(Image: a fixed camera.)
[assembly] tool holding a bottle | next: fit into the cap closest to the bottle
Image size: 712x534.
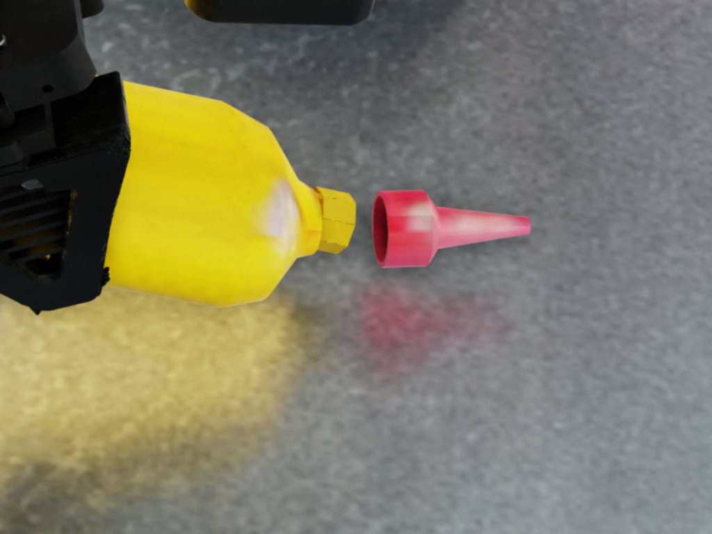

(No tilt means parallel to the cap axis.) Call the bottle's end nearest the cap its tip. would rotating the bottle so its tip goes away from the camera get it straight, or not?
no
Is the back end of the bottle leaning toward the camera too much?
Yes
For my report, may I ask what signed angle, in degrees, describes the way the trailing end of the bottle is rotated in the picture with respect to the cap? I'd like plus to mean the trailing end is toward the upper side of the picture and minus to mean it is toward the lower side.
+12.1°
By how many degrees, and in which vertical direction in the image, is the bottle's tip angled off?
12.1° down
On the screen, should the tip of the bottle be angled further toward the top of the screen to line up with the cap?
Yes
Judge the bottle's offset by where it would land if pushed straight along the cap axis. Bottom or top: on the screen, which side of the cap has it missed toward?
top
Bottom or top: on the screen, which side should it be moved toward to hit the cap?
bottom
